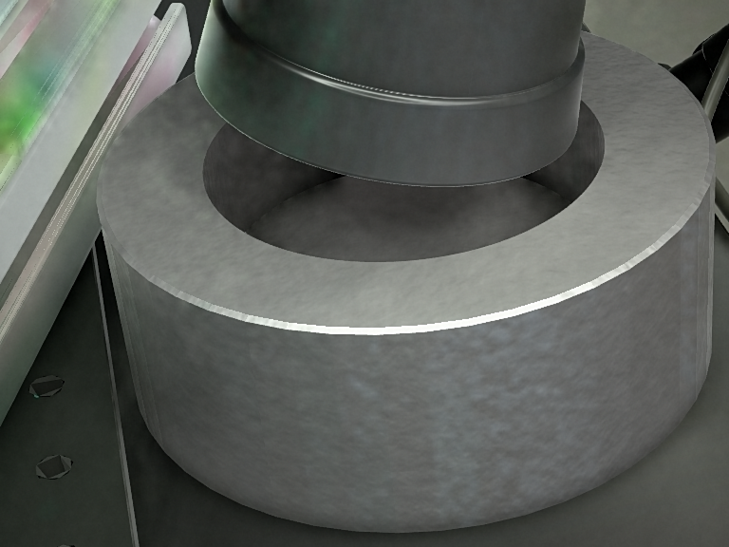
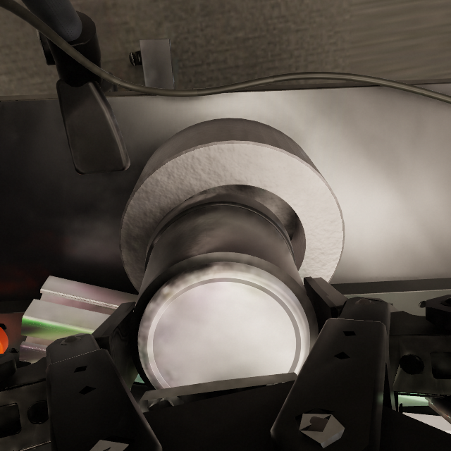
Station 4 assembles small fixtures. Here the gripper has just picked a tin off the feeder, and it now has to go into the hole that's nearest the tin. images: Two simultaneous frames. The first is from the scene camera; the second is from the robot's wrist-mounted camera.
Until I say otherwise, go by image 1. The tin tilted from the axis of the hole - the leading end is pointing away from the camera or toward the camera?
Toward
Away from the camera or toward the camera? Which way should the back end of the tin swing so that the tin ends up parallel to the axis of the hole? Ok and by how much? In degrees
2° toward
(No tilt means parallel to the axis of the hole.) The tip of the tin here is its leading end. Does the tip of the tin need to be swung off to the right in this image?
Yes.
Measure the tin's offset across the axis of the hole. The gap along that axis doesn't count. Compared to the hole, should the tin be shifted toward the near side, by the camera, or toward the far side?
Toward the near side, 6.8 mm.
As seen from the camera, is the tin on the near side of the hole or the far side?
far
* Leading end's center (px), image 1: (386, 91)
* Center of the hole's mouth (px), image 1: (402, 148)
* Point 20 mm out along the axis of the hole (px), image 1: (393, 57)
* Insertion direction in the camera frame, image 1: [0.09, 0.82, 0.56]
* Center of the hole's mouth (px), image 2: (232, 251)
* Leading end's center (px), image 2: (219, 263)
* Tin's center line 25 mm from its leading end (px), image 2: (220, 284)
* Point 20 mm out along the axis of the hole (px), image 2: (234, 274)
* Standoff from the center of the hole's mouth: 9.2 mm
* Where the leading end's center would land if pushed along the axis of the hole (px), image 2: (219, 253)
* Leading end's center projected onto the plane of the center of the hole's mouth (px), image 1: (390, 132)
